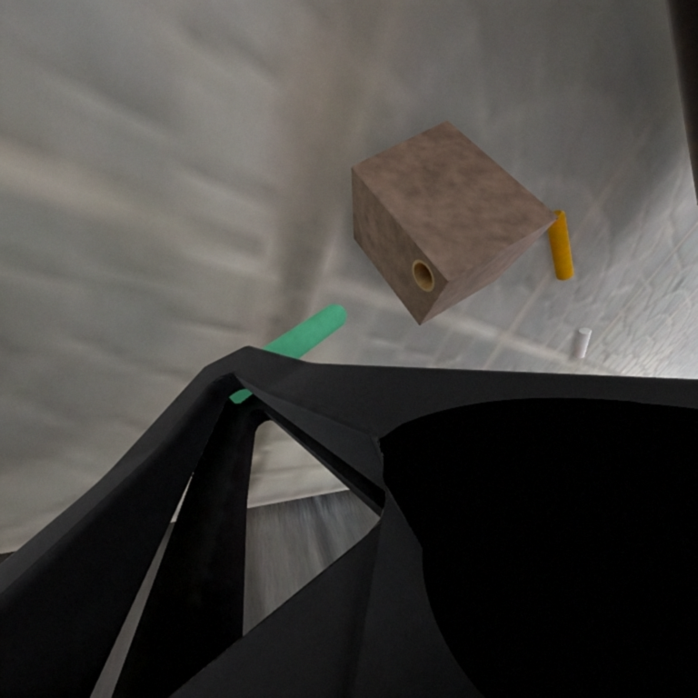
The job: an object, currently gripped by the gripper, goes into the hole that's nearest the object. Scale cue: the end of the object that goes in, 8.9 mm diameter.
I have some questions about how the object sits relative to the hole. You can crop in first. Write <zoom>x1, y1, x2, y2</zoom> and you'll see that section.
<zoom>270, 190, 520, 440</zoom>
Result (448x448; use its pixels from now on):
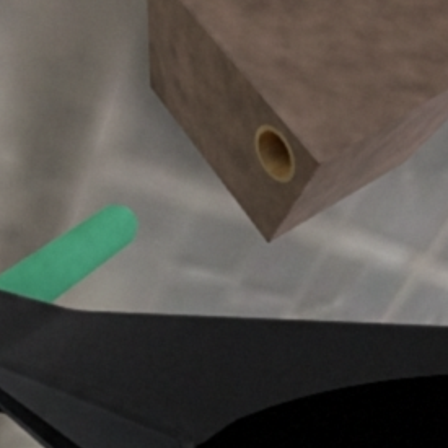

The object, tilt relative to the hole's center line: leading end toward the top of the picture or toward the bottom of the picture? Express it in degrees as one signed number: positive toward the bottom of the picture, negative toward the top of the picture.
-5

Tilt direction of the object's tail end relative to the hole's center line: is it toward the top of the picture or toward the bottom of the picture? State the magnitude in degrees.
5° down

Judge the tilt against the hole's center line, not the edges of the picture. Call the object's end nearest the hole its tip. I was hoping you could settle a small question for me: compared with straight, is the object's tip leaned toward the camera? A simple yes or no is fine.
No

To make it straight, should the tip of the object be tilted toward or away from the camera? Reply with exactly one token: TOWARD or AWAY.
TOWARD

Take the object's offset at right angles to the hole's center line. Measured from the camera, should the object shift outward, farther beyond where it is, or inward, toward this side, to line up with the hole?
Inward

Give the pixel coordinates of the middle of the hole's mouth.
[273, 154]

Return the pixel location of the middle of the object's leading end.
[128, 217]

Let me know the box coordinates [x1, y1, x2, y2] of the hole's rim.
[258, 130, 290, 177]

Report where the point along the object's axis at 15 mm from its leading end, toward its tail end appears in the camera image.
[70, 258]

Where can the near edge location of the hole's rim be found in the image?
[286, 147]

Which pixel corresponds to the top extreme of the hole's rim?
[262, 131]

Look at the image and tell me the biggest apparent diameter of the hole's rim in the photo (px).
50

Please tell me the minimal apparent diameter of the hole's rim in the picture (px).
27

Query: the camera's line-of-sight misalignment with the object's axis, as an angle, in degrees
62

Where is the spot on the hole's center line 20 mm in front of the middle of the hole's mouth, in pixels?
[188, 202]

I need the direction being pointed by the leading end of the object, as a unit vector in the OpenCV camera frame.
[0.71, -0.57, 0.40]

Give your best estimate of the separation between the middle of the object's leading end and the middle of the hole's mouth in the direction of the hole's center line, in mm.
30.8

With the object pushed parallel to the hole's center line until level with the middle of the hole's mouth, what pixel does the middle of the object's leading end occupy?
[255, 146]
